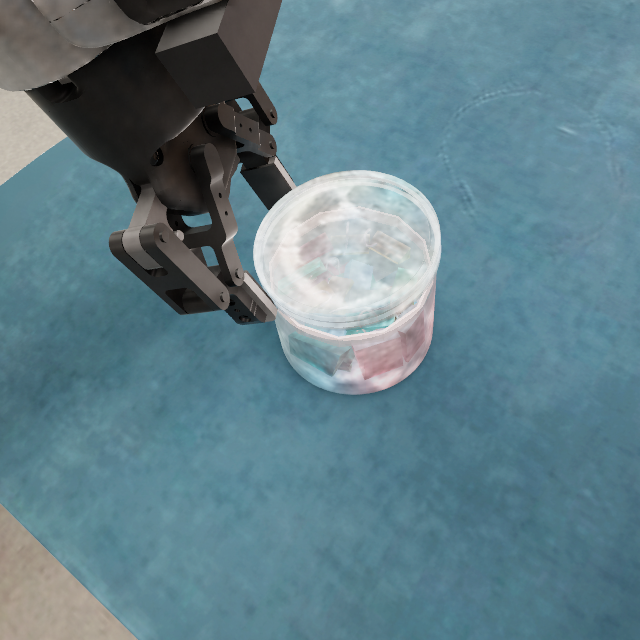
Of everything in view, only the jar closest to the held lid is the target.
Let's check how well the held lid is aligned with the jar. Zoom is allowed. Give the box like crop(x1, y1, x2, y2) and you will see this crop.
crop(220, 80, 560, 420)
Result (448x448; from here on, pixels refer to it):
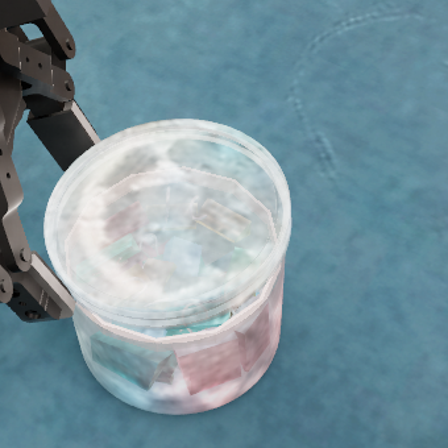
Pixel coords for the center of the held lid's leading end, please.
[168, 227]
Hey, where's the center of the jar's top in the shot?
[171, 248]
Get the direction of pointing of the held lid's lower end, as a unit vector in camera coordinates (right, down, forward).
[0.17, 0.54, 0.82]
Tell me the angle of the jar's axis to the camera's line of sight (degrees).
38°
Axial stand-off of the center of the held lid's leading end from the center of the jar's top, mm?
13 mm
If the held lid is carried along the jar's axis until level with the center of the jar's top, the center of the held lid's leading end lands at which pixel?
[170, 245]
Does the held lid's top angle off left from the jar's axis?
yes
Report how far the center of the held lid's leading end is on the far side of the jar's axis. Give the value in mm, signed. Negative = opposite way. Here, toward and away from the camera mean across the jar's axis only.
1
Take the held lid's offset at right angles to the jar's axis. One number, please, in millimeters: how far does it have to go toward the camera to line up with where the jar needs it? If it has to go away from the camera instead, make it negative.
+1 mm
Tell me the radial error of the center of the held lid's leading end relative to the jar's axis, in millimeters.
1 mm
